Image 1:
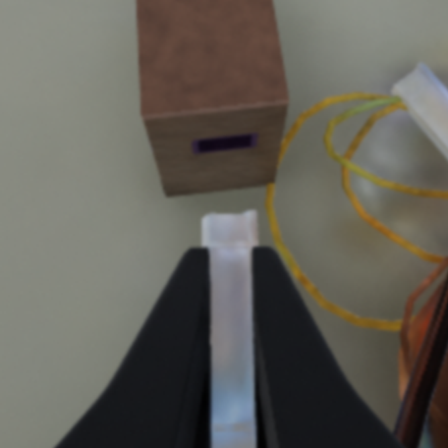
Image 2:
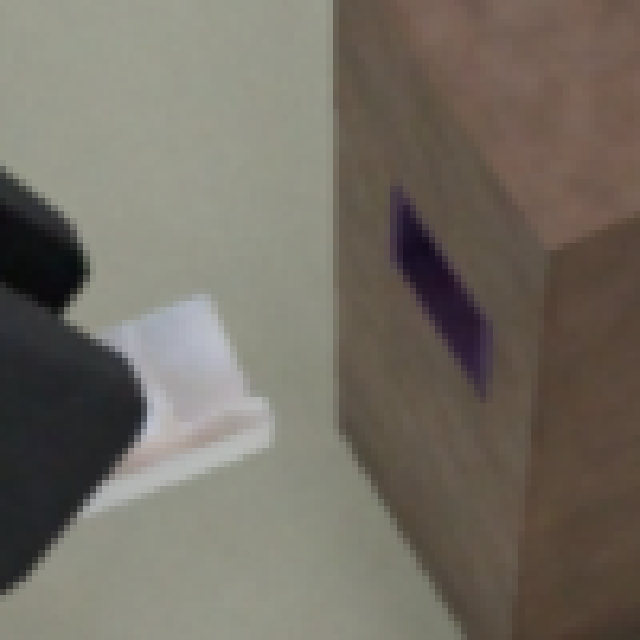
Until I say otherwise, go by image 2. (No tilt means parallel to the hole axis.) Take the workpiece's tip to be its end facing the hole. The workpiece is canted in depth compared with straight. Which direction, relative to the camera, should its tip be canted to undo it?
Away from the camera
